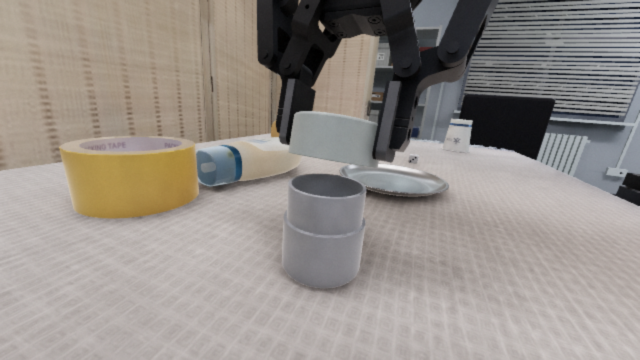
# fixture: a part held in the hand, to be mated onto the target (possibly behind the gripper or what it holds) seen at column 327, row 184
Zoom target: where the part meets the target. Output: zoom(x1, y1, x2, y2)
zoom(270, 100, 420, 250)
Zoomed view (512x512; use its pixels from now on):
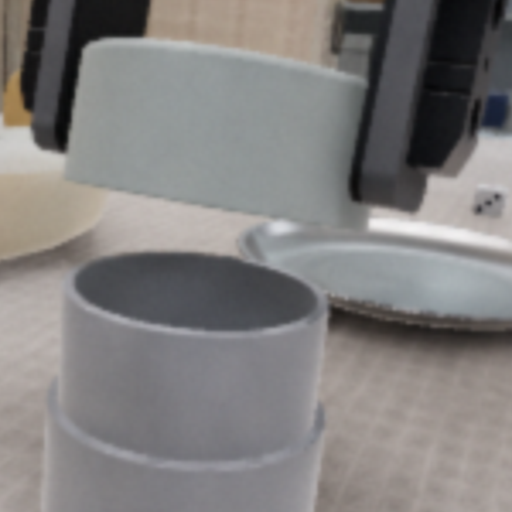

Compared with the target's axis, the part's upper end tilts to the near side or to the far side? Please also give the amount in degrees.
far side, 11 deg

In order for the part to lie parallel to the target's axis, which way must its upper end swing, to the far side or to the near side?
near side

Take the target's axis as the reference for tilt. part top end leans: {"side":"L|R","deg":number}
{"side":"R","deg":5}

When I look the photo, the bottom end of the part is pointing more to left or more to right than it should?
left

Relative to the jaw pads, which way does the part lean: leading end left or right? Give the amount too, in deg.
0 deg

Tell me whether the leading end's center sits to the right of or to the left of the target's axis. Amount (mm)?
right, 1.9 mm

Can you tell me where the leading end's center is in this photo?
(213, 205)

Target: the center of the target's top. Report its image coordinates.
(195, 286)

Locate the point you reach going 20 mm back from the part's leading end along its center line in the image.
(234, 87)

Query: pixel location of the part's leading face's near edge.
(217, 209)

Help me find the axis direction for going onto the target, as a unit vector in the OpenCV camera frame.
[-0.07, 0.95, 0.29]

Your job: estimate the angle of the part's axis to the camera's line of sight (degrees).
89 deg

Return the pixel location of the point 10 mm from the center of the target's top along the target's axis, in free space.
(200, 229)

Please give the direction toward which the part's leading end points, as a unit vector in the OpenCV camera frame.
[-0.17, 0.98, 0.10]

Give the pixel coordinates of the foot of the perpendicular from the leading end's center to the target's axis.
(202, 210)

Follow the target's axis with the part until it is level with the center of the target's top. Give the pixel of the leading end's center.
(207, 280)
